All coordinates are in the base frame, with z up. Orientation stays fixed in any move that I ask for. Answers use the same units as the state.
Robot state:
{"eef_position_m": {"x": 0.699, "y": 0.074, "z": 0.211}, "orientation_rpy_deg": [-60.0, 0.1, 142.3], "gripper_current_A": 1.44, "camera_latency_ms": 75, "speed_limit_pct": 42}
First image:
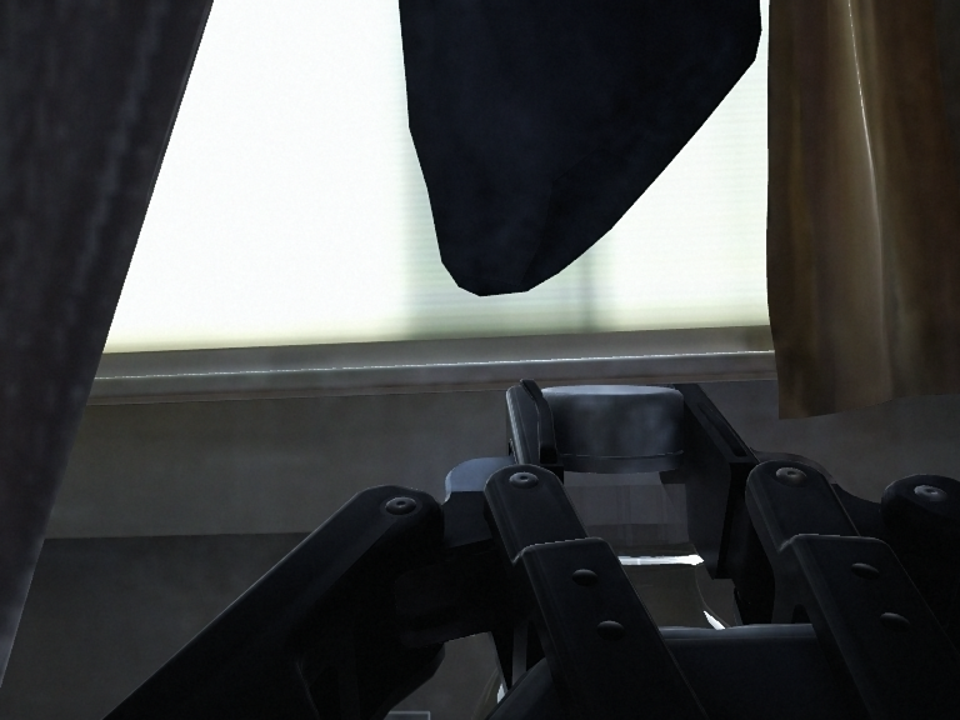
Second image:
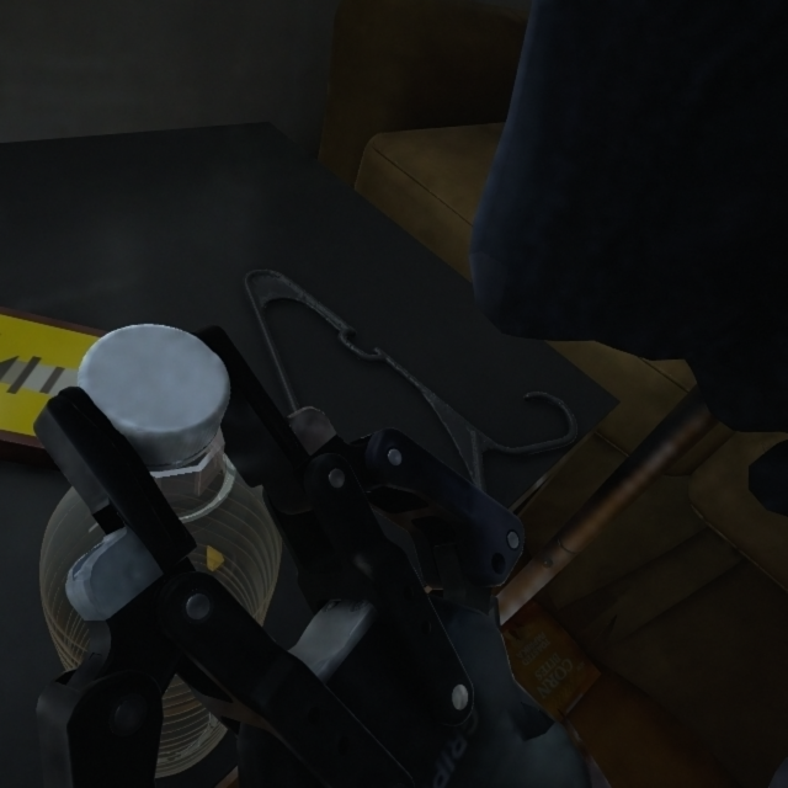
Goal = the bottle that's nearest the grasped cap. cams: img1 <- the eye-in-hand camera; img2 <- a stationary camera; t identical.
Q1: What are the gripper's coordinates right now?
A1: {"x": 0.699, "y": 0.074, "z": 0.211}
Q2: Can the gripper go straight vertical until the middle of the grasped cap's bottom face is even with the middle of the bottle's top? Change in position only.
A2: {"x": 0.000, "y": 0.000, "z": -0.004}
